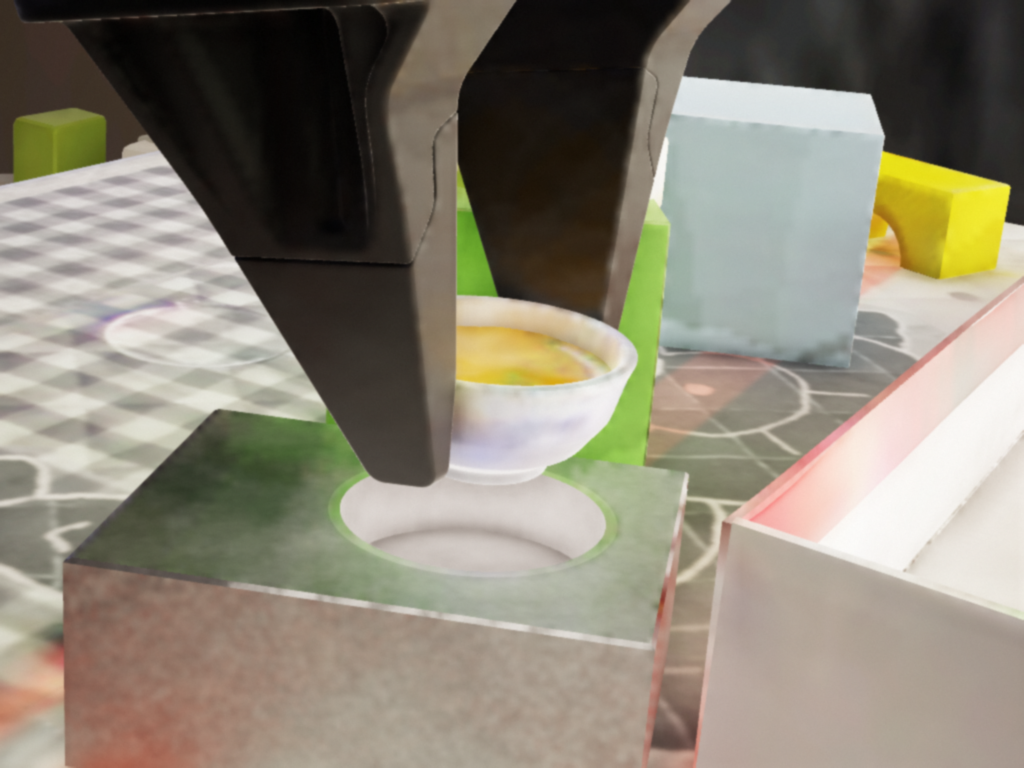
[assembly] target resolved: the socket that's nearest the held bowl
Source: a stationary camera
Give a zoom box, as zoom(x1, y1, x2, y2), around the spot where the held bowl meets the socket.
zoom(190, 200, 640, 650)
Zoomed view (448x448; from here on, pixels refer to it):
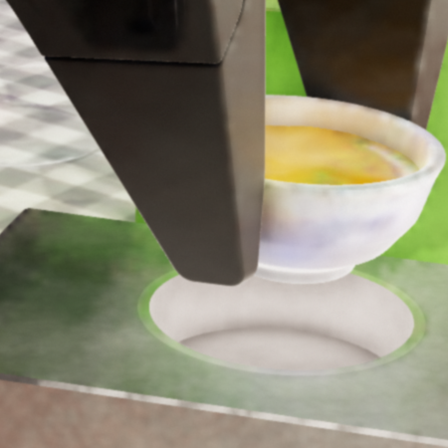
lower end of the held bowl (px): [291, 258]
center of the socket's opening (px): [282, 311]
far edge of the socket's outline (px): [286, 261]
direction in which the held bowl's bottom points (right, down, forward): [-0.09, 0.94, 0.34]
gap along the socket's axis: 5.7 mm
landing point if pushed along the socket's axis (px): [288, 294]
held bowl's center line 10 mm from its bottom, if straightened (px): [296, 195]
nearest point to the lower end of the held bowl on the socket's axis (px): [285, 275]

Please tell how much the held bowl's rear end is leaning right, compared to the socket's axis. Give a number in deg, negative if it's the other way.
1

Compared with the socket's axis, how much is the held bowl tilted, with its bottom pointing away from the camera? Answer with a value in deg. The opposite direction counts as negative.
0

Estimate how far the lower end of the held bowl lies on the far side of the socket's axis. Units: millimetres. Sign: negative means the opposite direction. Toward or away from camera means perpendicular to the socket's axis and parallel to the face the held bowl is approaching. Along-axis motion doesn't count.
6.5

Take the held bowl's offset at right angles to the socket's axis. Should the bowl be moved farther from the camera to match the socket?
No
